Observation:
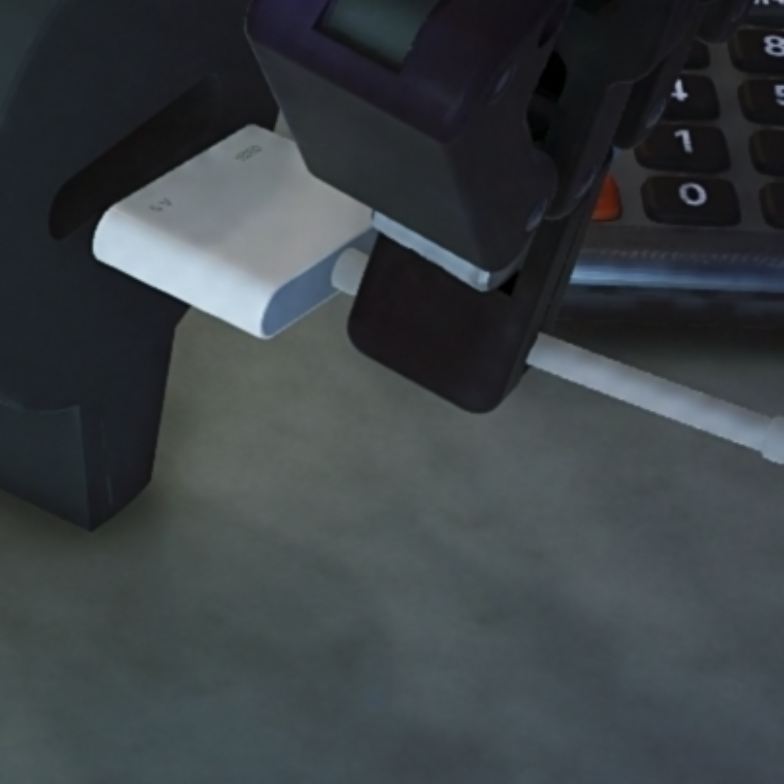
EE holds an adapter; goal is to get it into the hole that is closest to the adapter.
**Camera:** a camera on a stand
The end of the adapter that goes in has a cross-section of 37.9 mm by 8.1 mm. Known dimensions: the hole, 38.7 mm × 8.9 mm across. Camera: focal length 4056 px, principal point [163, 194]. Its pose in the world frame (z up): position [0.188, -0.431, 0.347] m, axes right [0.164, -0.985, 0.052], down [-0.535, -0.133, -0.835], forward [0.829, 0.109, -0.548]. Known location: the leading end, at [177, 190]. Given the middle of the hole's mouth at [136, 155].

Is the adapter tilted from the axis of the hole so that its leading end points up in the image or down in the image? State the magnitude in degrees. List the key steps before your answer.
Leading end at [177, 190]
50 mm back along its center line: [502, 341]
If it were straight, that would be at [504, 331]
The difference has a component of 10.7 px down in the image
At about 8.01 px/mm, that's 10.7 / 8.01 = 1.3 mm
Its rear end leans asin(1.3 / 50) = 1° that way, so its leading end points up in the image
Answer: 1° up
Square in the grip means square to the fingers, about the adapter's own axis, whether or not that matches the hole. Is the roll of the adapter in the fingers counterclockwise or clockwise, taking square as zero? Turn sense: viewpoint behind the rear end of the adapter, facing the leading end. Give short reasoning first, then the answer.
Across its leading end, its midline runs from [173, 216] to [181, 163]
Square in the fingers, that would run from [175, 214] to [179, 165]
So it's rolled about 8° clockwise
Answer: Clockwise
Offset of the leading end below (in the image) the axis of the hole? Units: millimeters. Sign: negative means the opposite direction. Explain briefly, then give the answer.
Leading end at [177, 190], hole at [136, 155]
Gap along the axis ≈ 6.9 mm
Pushed straight in, it lands at [134, 171]
Its miss has a component of 15.8 px down in the image
Scale that way ≈ 7.63 px/mm
Offset = 15.8 / 7.63 = 2.1 mm
Answer: 2.1
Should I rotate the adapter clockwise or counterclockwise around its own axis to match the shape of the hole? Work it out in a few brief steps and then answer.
Across its leading end, its midline runs from [173, 216] to [181, 163]
Matched to the hole, that would run from [175, 215] to [179, 165]
So it's rolled about 7° clockwise
Answer: Counterclockwise
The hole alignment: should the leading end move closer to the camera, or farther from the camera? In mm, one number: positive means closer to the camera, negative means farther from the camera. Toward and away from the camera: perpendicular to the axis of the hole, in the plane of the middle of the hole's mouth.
1.2
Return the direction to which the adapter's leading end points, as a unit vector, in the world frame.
[0.44, 0.90, 0.03]
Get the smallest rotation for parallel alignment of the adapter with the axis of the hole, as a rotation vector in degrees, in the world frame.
[-2, 1, 0]
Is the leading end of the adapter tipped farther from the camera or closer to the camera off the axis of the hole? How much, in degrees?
1° closer
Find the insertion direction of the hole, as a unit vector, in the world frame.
[0.44, 0.90, 0.00]
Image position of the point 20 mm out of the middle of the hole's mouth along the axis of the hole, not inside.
[263, 209]
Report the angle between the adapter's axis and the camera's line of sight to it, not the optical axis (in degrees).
64
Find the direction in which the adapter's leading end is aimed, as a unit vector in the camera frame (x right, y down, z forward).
[-0.81, -0.38, 0.45]
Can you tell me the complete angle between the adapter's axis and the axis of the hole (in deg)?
2
